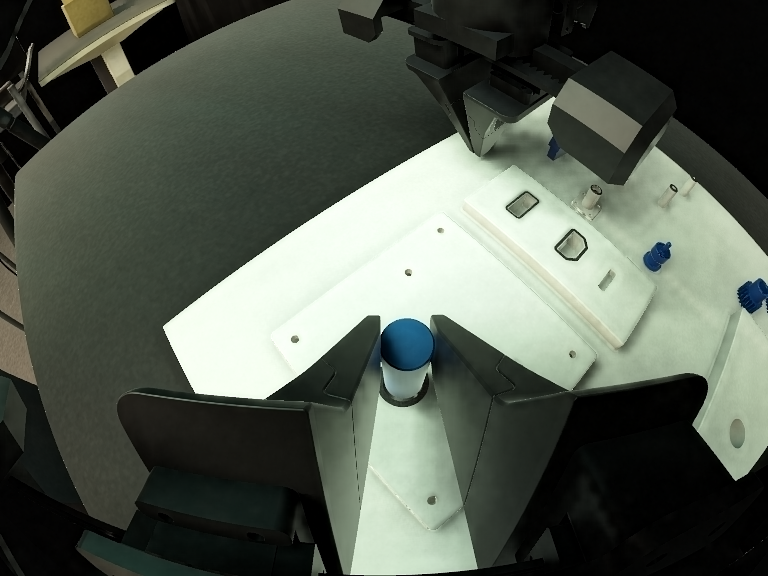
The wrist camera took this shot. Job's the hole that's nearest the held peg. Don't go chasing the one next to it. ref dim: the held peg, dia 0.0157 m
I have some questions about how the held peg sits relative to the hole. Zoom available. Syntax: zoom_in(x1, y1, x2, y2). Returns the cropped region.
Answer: zoom_in(360, 330, 460, 430)
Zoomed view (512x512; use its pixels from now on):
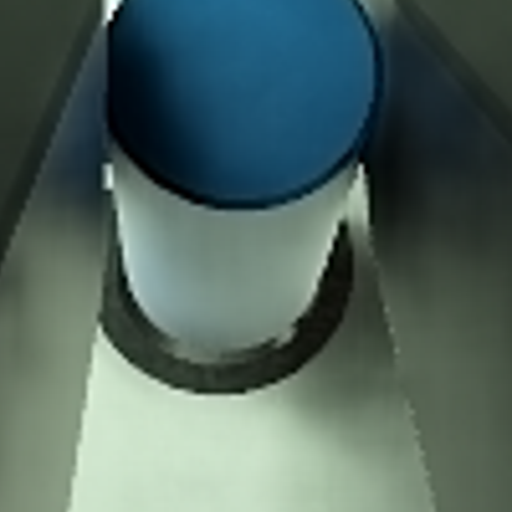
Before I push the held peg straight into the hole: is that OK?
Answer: Yes. It's lined up and straight, so push it straight in.
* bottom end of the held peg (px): (223, 255)
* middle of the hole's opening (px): (218, 263)
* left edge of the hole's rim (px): (113, 264)
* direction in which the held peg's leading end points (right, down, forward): [0.03, 0.45, 0.89]
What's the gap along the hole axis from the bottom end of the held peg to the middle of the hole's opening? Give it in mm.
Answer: Unclear from nearly end-on: probably 0 to 16 mm. A side view would help.
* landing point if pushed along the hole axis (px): (222, 264)
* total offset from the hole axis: 0.3 mm
